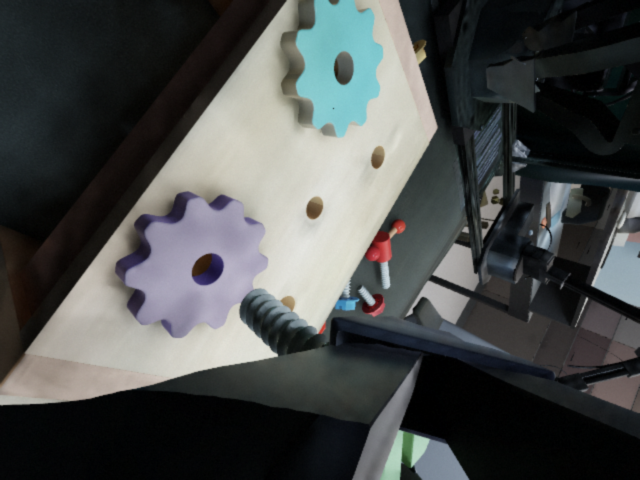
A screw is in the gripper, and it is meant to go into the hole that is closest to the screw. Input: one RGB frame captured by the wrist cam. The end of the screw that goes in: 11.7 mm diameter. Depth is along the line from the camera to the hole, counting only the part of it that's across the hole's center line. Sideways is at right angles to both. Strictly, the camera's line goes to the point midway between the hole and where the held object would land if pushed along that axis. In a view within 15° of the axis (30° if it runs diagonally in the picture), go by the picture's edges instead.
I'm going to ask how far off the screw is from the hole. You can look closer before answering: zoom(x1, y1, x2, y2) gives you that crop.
zoom(140, 180, 360, 400)
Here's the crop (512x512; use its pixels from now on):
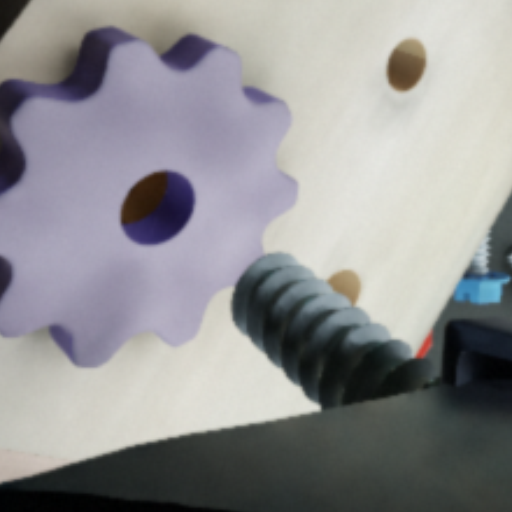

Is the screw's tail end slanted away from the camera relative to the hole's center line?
no

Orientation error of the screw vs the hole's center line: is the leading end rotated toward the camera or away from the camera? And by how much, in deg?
away, 4 deg

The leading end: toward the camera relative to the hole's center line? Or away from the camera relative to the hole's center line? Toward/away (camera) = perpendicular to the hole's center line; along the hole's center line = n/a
away

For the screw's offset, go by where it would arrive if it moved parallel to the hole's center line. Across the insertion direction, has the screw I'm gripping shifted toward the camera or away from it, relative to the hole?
It has shifted away from the camera.
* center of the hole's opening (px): (159, 208)
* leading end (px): (264, 284)
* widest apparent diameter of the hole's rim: 82 px
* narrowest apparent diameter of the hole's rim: 64 px
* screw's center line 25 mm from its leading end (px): (377, 381)
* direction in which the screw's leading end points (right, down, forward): [-0.65, -0.30, 0.70]
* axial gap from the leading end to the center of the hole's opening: 24.4 mm
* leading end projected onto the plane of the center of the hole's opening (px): (173, 217)
